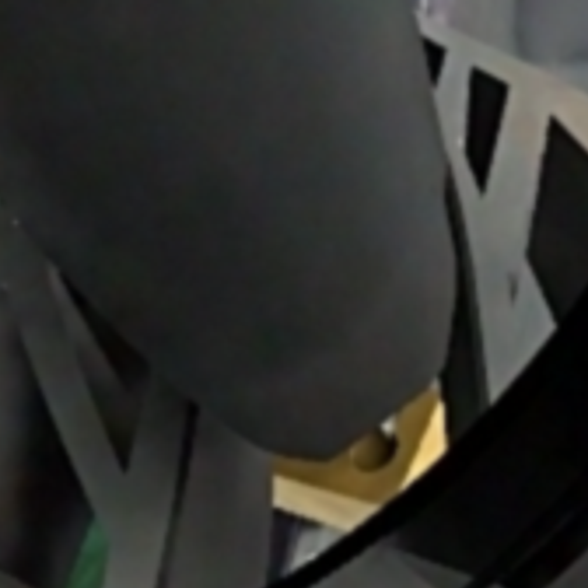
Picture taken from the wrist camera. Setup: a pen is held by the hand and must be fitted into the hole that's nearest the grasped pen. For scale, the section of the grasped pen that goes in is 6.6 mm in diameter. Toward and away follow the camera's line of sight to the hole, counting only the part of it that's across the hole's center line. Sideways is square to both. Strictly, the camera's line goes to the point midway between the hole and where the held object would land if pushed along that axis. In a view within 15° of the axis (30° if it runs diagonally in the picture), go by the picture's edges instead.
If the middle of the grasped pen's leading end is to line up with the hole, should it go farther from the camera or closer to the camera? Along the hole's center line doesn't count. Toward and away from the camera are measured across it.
Farther
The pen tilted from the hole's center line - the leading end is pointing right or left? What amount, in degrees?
Can't tell exactly from this view: probably between 26° left and 6° right. I'd look again from closer, or from another side.
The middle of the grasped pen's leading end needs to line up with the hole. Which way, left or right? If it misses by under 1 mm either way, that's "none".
Left
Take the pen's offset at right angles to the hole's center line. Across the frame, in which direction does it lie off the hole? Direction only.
right
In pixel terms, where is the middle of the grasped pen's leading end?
(388, 436)
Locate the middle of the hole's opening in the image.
(374, 449)
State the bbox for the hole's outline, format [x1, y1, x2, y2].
[350, 426, 397, 472]
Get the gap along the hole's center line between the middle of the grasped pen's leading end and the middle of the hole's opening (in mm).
3 mm
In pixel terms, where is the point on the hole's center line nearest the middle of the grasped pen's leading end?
(364, 441)
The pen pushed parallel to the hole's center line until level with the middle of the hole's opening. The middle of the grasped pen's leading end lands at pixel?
(397, 444)
